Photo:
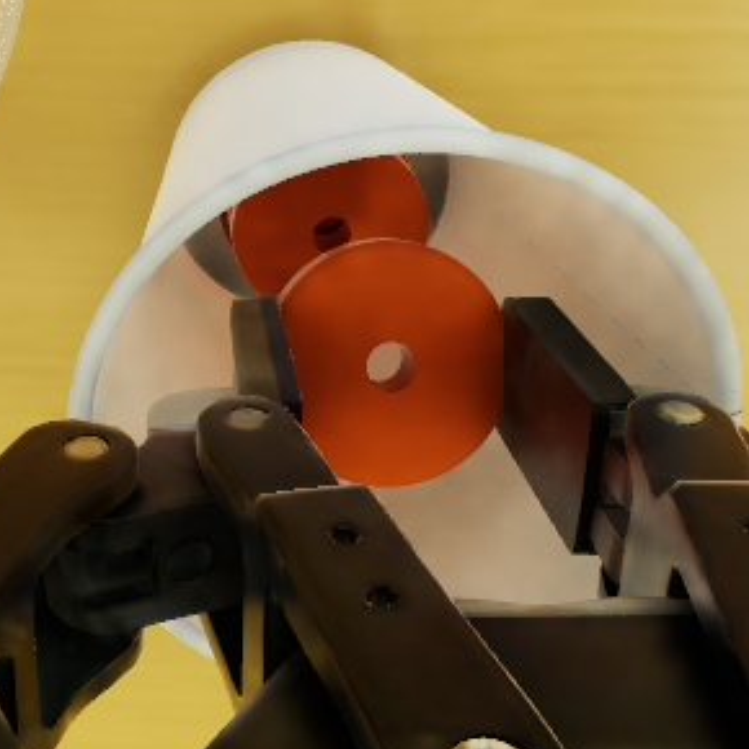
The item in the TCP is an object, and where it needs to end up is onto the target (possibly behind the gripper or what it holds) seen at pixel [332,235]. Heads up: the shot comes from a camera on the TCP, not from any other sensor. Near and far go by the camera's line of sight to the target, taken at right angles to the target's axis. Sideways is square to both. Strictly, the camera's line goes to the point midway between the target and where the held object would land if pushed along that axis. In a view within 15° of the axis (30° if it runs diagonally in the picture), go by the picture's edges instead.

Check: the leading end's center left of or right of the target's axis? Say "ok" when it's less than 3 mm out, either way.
ok
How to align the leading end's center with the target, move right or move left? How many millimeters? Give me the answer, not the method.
left, 0.1 mm
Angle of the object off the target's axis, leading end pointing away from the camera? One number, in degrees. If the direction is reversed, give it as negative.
19
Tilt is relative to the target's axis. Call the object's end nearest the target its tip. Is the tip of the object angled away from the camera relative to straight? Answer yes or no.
yes
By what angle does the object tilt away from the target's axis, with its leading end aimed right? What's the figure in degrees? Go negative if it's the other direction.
-9
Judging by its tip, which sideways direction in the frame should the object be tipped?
Right
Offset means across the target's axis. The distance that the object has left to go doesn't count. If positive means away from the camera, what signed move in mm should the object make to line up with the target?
-3.7 mm
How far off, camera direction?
3.7 mm too far from the camera.
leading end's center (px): (378, 357)
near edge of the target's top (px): (299, 148)
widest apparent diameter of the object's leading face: 239 px
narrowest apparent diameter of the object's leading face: 233 px
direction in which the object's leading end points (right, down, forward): [-0.03, -0.07, 1.00]
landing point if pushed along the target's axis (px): (338, 252)
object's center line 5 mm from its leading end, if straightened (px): (384, 373)
